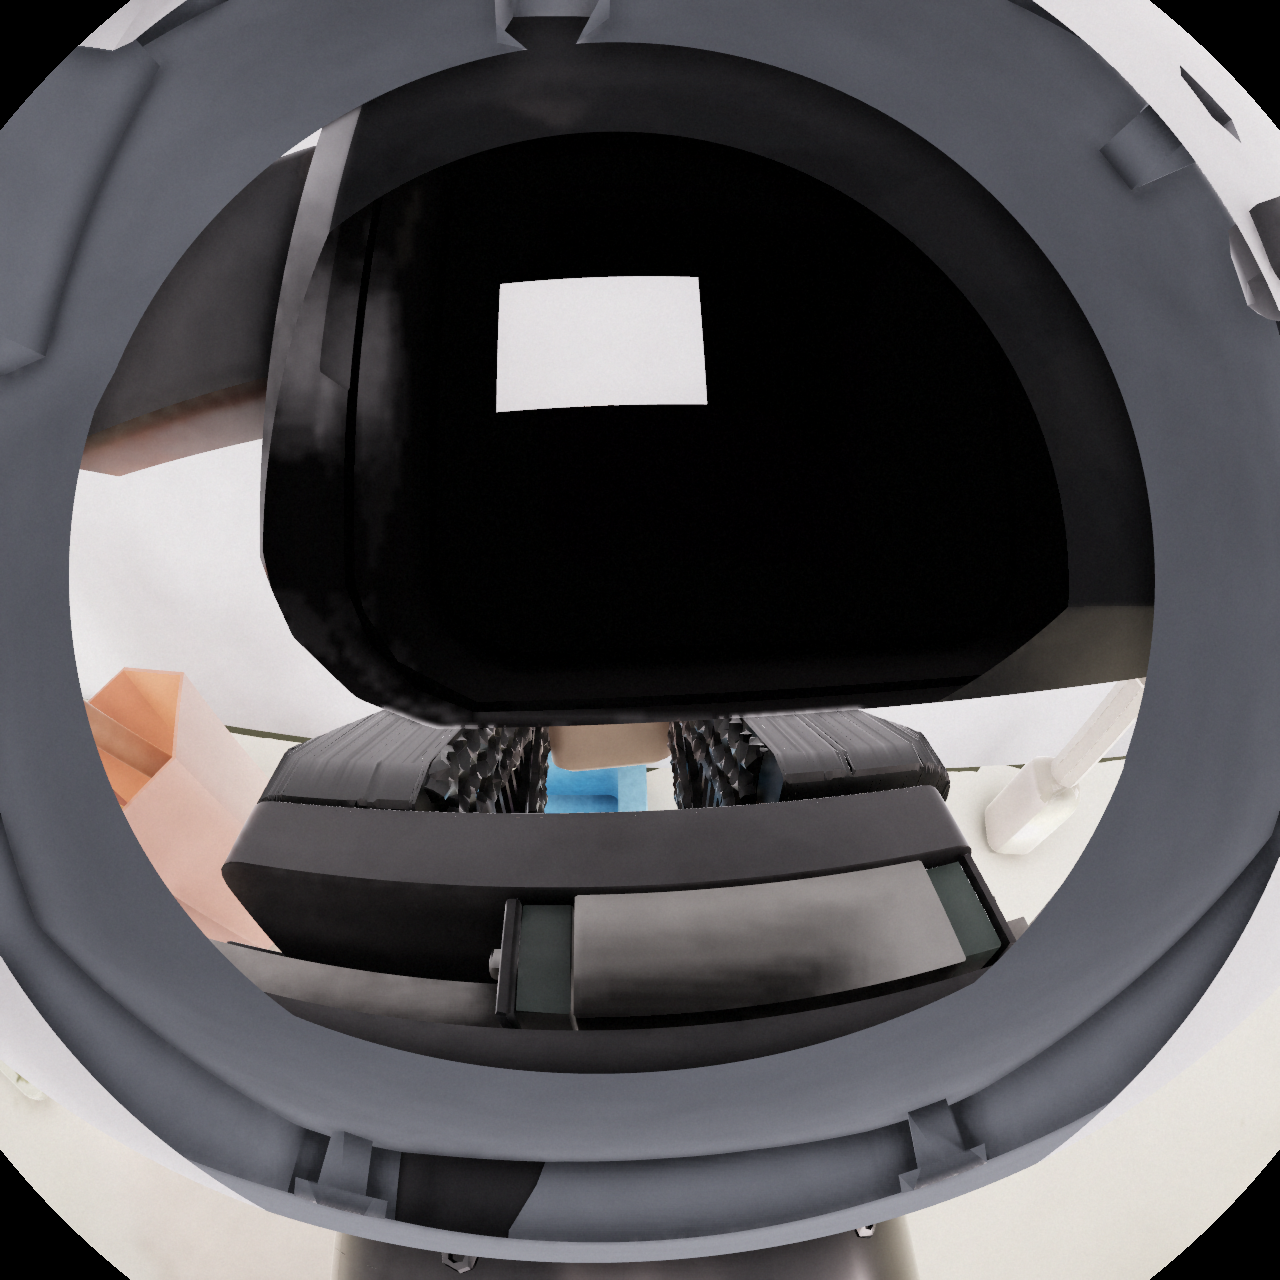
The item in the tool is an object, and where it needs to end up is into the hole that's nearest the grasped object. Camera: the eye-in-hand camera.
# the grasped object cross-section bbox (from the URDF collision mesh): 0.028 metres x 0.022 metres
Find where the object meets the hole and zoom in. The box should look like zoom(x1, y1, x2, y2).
zoom(460, 620, 830, 990)
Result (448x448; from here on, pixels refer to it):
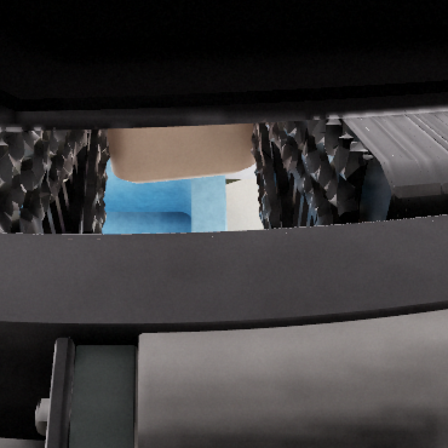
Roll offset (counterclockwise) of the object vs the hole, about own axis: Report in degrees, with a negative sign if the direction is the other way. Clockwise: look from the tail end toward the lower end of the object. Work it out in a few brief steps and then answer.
Across its lower end, its midline runs from (116, 151) to (246, 138)
Matched to the hole, that would run from (116, 145) to (247, 143)
So it's rolled about 7° counterclockwise
Answer: 7
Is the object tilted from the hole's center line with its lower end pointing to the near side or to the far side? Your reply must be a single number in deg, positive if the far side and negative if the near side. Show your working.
If it were straight, the object would be seen about 35° from end-on
It's seen about 46° from end-on
Its tail end leans 46 - 35 = 11° to the far side, so its lower end points to the near side
Answer: -11
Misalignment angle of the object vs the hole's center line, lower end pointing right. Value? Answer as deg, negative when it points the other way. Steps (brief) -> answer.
Lower end at (181, 145)
10 mm back along its center line: (179, 107)
If it were straight, that would be at (179, 115)
The difference has a component of 1.4 px right
At about 5.28 px/mm, that's 1.4 / 5.28 = 0.3 mm
Its tail end leans asin(0.3 / 10) = 2° that way, so its lower end points left
Answer: -2
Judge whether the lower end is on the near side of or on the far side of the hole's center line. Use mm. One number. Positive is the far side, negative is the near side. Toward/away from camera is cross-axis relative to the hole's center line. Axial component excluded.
-3.5
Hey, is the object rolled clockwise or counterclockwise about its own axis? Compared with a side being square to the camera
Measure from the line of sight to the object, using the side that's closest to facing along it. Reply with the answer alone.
Counterclockwise
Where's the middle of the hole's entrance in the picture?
(130, 213)
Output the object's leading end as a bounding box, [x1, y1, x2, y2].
[115, 105, 255, 188]
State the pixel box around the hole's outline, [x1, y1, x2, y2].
[65, 171, 191, 256]
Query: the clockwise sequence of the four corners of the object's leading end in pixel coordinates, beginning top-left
(115, 117), (238, 105), (255, 174), (118, 188)
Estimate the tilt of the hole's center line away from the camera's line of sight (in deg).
29°
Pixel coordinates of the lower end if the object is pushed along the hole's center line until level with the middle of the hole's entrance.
(187, 218)
